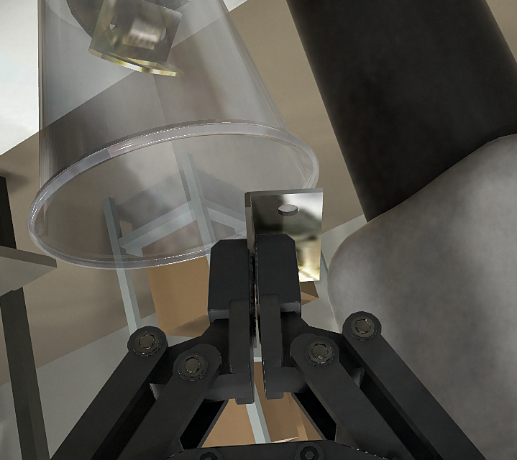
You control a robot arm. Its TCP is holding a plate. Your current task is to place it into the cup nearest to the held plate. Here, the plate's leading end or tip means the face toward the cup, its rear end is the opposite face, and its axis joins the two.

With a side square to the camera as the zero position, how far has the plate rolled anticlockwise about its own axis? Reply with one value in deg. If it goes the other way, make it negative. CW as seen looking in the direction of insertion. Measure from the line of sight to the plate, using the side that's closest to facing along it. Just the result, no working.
-1
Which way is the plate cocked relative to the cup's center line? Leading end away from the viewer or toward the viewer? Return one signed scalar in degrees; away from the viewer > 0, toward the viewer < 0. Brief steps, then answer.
Leading end at (285, 238)
10 mm back along its center line: (288, 276)
If it were straight, that would be at (297, 277)
The difference has a component of 2.4 px toward the viewer
At about 1.28 px/mm, that's 2.4 / 1.28 = 1.9 mm
Its rear end leans asin(1.9 / 10) = 11° that way, so its leading end points away from the viewer
Final answer: 11
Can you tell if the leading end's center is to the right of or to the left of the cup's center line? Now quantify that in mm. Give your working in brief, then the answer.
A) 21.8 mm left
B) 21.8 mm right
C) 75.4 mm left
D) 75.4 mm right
Leading end at (285, 238), cup at (182, 210)
Gap along the axis ≈ 15.6 mm
Pushed straight in, it lands at (267, 181)
Its miss has a component of 89.7 px to the right
Scale that way ≈ 4.11 px/mm
Offset = 89.7 / 4.11 = 21.8 mm
Final answer: B
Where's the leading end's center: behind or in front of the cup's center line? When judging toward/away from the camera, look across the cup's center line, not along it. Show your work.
Leading end at (285, 238), cup at (182, 210)
Gap along the axis ≈ 15.6 mm
Pushed straight in, it lands at (267, 181)
Its miss has a component of 5.3 px toward the viewer
Scale that way ≈ 1.73 px/mm
Offset = 5.3 / 1.73 = 3.1 mm
Final answer: In front
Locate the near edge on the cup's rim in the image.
(153, 146)
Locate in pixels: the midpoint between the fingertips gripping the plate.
(253, 235)
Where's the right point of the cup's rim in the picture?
(310, 175)
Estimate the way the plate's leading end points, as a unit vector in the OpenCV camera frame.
[-0.07, -0.84, 0.53]
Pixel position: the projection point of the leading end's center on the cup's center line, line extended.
(197, 268)
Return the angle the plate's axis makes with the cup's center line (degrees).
17 deg
